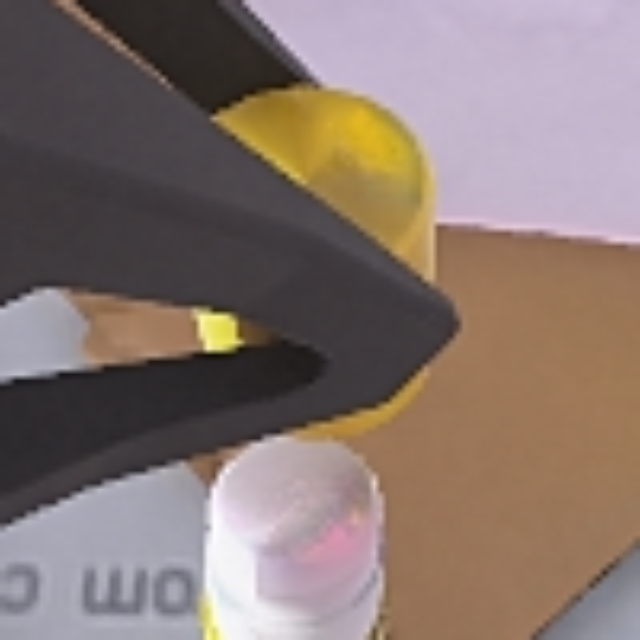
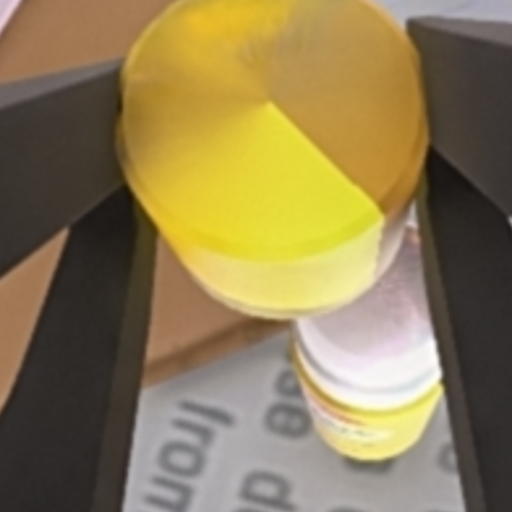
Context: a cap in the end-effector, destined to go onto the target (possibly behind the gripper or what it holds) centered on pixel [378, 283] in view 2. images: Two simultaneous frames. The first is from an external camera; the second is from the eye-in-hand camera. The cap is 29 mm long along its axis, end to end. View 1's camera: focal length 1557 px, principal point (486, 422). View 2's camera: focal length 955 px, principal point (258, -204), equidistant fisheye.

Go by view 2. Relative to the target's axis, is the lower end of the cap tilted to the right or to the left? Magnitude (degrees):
1 deg left
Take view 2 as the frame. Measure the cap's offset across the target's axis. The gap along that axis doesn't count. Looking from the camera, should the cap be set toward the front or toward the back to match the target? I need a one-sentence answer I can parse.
It should be set toward the front.
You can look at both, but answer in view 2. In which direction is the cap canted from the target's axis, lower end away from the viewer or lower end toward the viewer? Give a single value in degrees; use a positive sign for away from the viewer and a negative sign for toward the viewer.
5
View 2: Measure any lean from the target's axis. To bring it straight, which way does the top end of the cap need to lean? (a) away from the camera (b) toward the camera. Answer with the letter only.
a
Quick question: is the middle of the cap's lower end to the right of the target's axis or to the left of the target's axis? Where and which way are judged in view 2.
left
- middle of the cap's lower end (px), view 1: (320, 341)
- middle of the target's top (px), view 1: (296, 488)
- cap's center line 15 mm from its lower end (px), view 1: (312, 264)
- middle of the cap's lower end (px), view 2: (286, 202)
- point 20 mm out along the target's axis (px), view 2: (380, 229)
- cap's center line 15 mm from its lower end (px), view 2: (279, 158)
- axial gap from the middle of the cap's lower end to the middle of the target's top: 15.1 mm
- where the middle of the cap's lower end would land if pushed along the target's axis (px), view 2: (295, 246)
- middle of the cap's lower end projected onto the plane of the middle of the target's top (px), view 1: (318, 413)
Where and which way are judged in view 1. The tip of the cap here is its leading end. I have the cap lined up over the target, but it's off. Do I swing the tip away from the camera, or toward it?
Toward the camera.
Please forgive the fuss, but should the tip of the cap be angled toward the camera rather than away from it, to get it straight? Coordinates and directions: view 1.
Yes
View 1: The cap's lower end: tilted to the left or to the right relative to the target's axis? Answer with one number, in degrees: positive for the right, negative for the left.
4
